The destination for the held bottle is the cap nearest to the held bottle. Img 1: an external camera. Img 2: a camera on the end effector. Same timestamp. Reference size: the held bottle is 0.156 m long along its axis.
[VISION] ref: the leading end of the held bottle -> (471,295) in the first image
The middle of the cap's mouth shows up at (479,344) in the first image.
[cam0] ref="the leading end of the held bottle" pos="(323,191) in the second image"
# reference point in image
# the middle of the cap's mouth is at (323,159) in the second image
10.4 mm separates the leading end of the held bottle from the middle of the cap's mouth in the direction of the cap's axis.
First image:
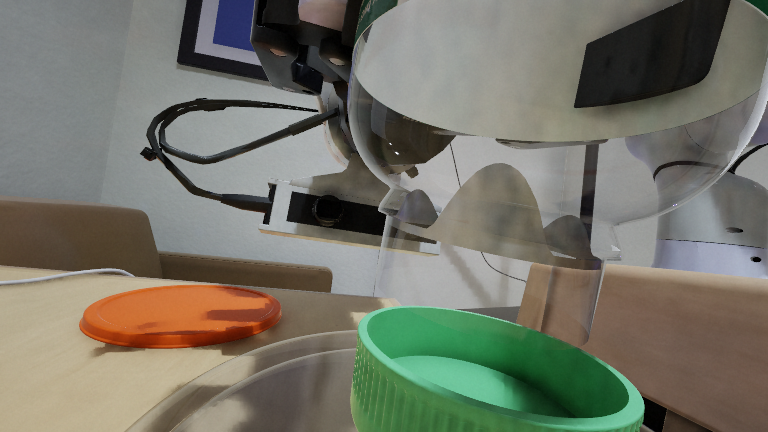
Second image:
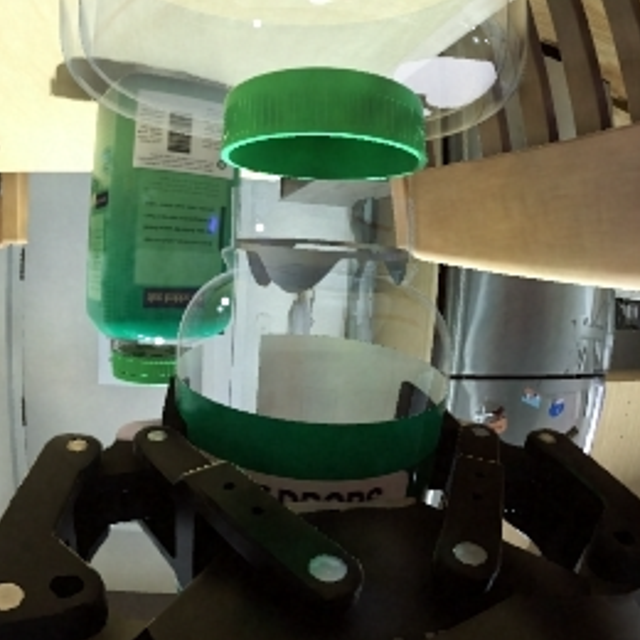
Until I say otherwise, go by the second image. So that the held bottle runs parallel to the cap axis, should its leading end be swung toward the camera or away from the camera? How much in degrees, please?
away, 6°
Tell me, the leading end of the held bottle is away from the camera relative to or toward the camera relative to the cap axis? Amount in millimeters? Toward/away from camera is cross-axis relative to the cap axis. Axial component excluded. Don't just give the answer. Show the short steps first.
The second image: leading end at (323,191), cap at (323,159)
The first image: leading end at (471,295), cap at (479,344)
Let g be the gap along the axis, d the offset away from the second image's camera, and s the offset to the right in the second image
s ≈ 0.2 mm
In the second image it looks 9.0 mm out along the axis: 0.98 g + 0.22 d = 9.0
In the first image it looks -3.5 mm across the axis (right is positive): 0.75 d + 0.66 s = -3.5
Solving: g = 10.3 mm, d = -4.8 mm
Answer: toward, 4.8 mm
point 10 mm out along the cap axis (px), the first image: (484,302)
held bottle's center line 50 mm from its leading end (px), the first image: (512,100)
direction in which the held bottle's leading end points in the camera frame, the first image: [-0.18, 0.98, 0.06]
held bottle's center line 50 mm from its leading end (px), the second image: (313,365)
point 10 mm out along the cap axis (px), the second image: (322,193)
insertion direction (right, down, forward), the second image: [0.05, -0.99, -0.12]
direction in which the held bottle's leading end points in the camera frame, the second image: [0.02, -0.97, -0.23]
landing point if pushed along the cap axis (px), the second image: (324,155)
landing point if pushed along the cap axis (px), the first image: (466,336)
